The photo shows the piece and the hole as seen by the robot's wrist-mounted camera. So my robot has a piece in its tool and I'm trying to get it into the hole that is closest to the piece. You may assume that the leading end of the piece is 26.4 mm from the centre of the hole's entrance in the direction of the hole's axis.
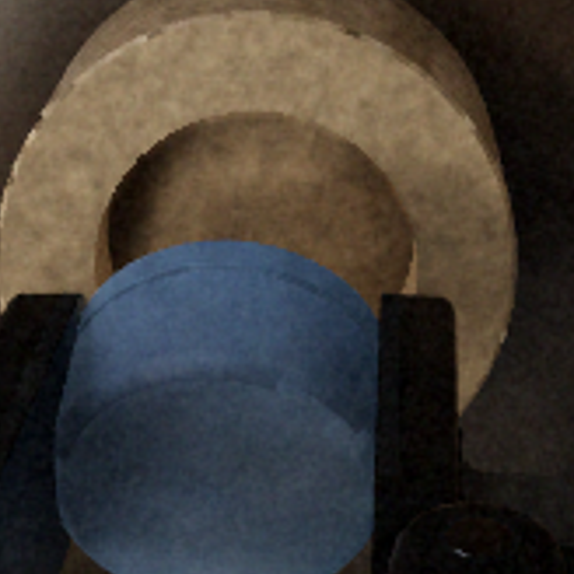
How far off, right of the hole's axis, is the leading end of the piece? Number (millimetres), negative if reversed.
-1.0

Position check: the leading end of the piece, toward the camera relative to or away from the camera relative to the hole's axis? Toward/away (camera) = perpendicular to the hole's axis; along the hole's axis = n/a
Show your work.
Leading end at (231, 362), hole at (256, 267)
Gap along the axis ≈ 26.4 mm
Pushed straight in, it lands at (249, 249)
Its miss has a component of 16.0 px toward the camera
Scale that way ≈ 8.45 px/mm
Offset = 16.0 / 8.45 = 1.9 mm
So: toward

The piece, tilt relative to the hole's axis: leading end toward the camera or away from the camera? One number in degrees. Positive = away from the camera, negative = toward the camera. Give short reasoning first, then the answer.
If it were straight, the piece would be seen about 27° from end-on
It's seen about 44° from end-on
Its rear end leans 44 - 27 = 17° away from the camera, so its leading end points toward the camera
So: -17

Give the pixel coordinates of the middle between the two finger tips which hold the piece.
(232, 389)

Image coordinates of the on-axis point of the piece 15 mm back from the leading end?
(216, 487)

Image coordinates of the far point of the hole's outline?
(232, 417)

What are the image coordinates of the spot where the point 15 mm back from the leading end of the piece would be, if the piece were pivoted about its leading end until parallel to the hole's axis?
(218, 444)

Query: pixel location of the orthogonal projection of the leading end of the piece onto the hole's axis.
(239, 382)
